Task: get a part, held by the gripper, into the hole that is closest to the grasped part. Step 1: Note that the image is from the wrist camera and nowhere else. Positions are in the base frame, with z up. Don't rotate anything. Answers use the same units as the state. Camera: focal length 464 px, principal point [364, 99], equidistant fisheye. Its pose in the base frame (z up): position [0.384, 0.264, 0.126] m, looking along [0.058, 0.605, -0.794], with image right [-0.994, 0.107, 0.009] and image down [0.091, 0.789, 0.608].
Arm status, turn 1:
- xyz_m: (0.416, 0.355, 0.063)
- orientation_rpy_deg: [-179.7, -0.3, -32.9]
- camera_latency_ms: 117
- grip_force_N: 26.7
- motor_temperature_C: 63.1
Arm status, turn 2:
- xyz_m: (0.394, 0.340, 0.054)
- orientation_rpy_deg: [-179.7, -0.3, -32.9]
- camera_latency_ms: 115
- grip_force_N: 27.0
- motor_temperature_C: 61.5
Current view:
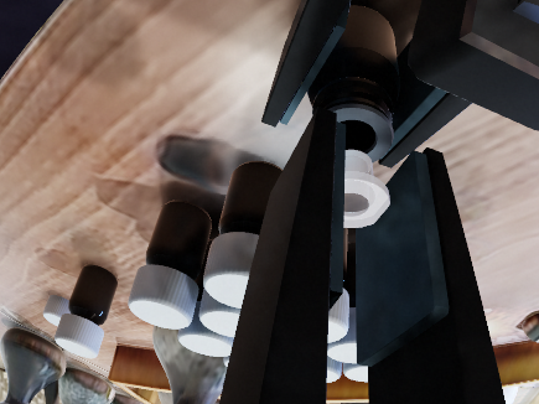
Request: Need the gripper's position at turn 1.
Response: (0.416, 0.355, 0.063)
